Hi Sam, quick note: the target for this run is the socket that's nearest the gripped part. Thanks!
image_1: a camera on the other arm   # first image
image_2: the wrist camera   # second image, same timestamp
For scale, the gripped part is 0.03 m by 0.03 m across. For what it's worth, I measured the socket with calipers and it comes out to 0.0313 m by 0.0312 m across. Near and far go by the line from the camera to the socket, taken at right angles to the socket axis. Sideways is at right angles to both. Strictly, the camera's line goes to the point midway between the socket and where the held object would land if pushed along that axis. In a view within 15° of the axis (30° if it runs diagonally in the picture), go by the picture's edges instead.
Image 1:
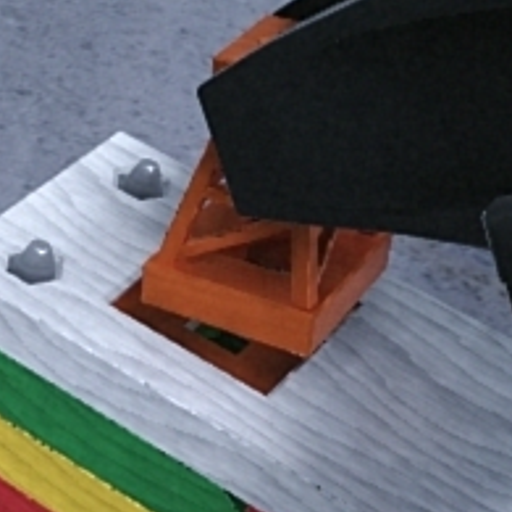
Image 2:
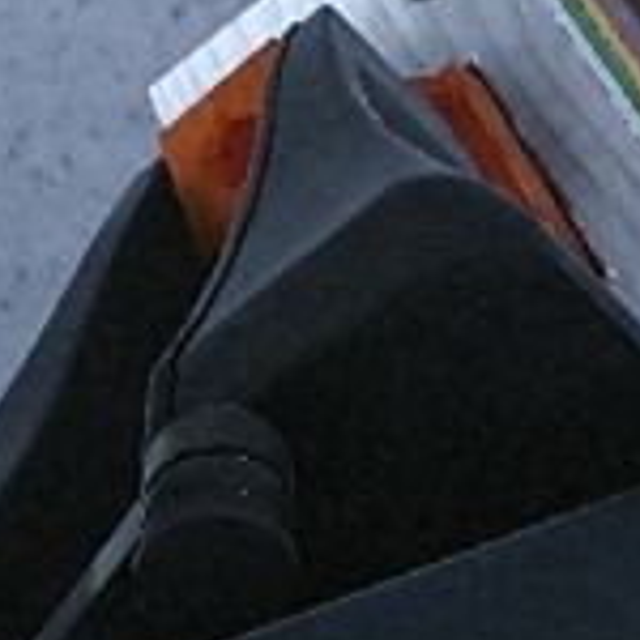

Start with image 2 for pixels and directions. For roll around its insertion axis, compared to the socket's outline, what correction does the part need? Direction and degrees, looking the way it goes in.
Clockwise 2°

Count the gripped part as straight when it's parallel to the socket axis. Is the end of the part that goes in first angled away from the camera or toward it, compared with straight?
toward

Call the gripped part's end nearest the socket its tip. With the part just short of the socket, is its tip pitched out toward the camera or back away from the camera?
Out toward the camera

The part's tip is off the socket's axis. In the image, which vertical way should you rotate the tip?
Up

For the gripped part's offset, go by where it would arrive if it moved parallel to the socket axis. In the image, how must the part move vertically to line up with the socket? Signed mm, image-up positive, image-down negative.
+2 mm

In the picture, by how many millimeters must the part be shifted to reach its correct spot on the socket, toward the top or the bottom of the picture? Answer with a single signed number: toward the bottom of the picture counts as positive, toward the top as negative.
-2 mm

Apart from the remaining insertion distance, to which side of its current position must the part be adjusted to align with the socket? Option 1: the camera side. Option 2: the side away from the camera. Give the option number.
2
